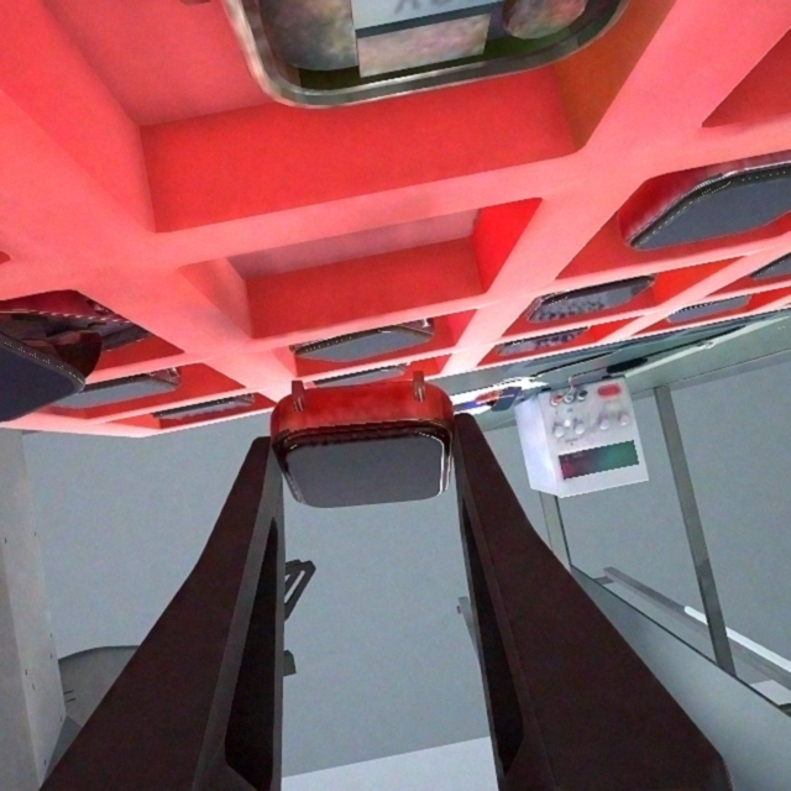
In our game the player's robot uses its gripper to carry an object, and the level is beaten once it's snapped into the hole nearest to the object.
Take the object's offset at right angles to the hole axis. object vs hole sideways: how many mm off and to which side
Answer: 6 mm, left
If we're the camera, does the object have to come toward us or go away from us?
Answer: toward us
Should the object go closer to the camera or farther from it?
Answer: Closer
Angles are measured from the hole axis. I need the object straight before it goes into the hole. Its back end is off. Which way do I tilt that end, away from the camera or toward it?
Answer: Away from the camera.
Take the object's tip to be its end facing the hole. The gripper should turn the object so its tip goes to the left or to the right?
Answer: So the tip goes to the left.
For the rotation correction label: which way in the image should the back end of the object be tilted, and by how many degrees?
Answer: Right, 6°
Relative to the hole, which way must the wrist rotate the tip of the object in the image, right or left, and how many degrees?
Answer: Left, 6 degrees
